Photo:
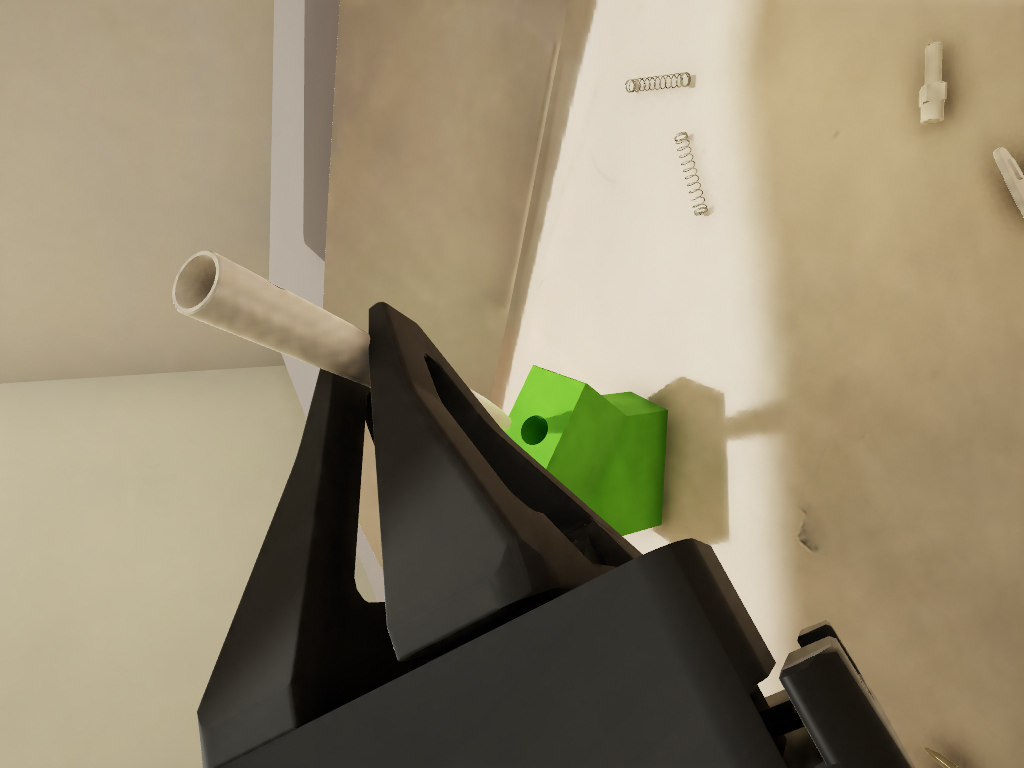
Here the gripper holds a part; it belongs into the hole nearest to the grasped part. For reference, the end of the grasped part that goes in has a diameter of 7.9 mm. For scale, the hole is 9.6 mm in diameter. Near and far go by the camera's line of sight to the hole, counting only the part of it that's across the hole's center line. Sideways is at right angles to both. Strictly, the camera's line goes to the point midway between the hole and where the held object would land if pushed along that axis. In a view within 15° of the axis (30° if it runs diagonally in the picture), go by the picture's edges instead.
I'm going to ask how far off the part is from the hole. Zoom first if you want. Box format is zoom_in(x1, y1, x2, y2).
zoom_in(480, 400, 580, 500)
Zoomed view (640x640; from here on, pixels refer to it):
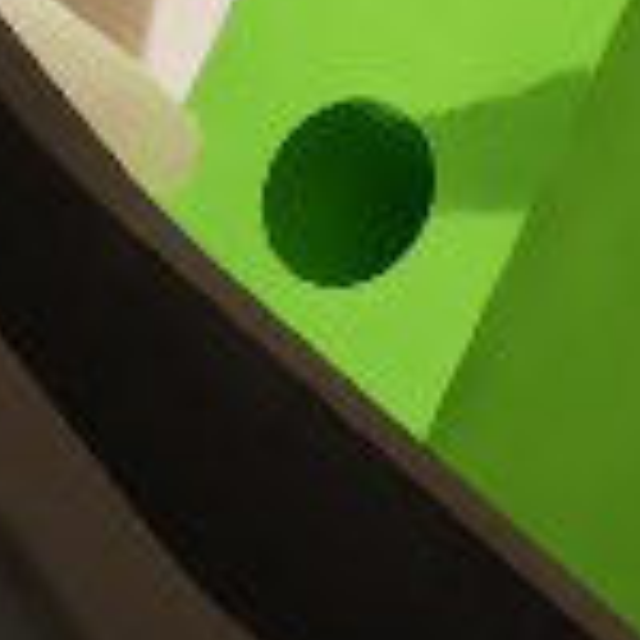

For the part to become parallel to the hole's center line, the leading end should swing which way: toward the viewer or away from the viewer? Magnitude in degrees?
toward, 8°

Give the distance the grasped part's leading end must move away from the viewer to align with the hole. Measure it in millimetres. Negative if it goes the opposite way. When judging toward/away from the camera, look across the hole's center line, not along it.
-4
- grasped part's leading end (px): (161, 149)
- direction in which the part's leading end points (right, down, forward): [0.42, 0.26, 0.87]
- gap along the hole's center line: 10 mm
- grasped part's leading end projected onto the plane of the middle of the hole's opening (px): (265, 205)
